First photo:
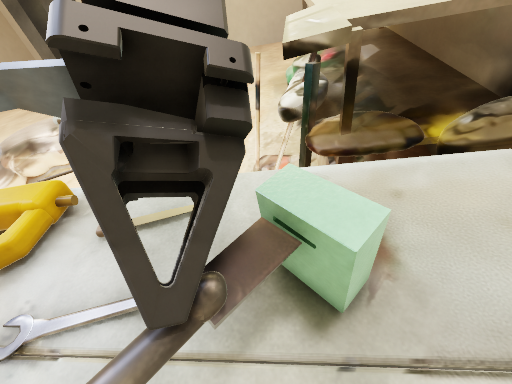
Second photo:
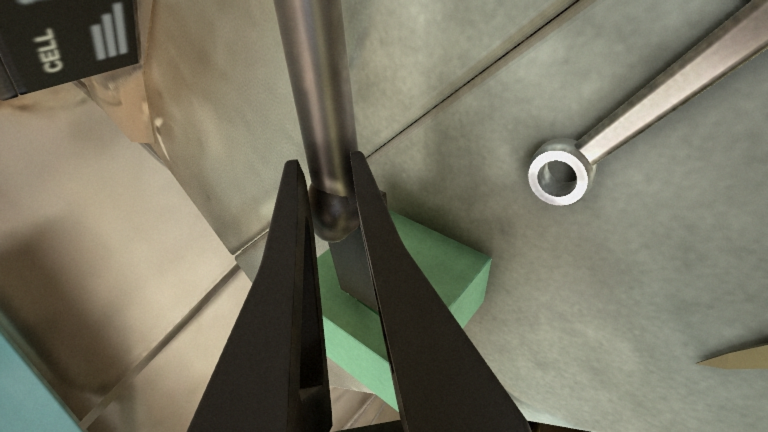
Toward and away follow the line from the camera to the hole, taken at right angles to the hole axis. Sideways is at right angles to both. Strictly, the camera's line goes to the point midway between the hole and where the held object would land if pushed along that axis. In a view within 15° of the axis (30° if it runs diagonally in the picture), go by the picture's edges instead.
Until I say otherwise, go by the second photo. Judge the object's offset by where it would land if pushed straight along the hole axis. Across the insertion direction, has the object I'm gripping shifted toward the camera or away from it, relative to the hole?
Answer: It has shifted toward the camera.
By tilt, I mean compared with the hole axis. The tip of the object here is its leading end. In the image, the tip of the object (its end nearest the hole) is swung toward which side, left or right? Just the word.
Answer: right
